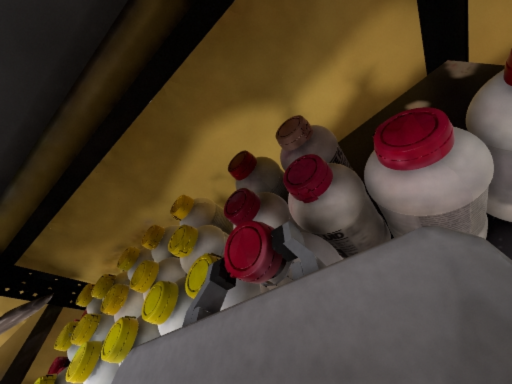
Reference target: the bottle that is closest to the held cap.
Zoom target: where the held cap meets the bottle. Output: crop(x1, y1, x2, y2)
crop(230, 210, 330, 310)
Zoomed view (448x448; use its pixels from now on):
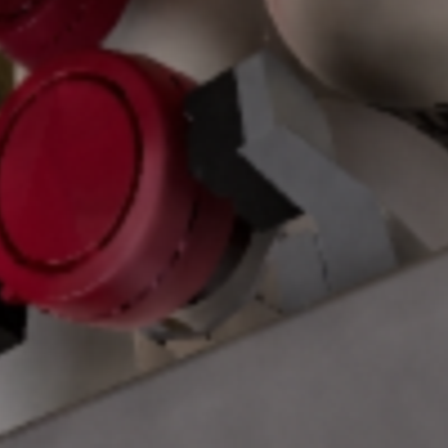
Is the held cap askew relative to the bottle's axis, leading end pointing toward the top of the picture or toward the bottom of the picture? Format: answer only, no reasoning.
up
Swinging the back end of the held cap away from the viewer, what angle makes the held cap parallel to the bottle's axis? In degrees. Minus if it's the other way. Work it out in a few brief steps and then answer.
Leading end at [125, 194]
10 mm back along its center line: [89, 182]
If it were straight, that would be at [87, 172]
The difference has a component of 5.2 px toward the viewer
At about 4.1 px/mm, that's 5.2 / 4.1 = 1.3 mm
Its back end leans asin(1.3 / 10) = 7° that way, so its leading end points away from the viewer
=> 7
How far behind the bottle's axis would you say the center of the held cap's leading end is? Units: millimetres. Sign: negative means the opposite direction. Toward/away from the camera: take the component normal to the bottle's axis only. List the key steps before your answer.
Leading end at [125, 194], bottle at [180, 214]
Gap along the axis ≈ 7.2 mm
Pushed straight on, it lands at [150, 208]
Its miss has a component of 29.3 px away from the viewer
Scale that way ≈ 4.32 px/mm
Offset = 29.3 / 4.32 = 6.8 mm
=> 6.8
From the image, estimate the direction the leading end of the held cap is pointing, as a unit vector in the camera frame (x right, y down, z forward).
[0.60, 0.41, 0.68]
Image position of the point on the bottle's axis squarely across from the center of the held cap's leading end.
[155, 199]
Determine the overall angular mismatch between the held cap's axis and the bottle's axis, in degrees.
10
